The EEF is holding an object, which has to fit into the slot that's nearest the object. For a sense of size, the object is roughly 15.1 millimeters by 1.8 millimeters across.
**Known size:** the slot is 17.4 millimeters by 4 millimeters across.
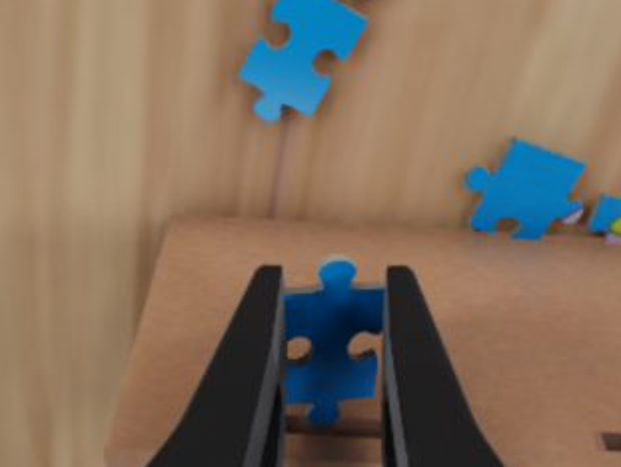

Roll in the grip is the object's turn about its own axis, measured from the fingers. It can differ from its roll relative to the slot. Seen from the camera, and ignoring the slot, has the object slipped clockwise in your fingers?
No

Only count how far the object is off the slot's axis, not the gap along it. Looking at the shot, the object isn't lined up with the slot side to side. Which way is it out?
Left

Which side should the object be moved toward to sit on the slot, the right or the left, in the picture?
right

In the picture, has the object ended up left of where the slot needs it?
Yes

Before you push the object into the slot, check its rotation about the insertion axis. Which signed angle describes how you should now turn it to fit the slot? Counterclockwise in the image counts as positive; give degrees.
-13°

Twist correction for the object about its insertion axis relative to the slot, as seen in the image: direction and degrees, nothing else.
clockwise 13°

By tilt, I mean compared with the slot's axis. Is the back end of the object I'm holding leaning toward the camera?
No.

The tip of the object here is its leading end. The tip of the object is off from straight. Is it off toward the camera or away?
toward

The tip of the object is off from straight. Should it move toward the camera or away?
away
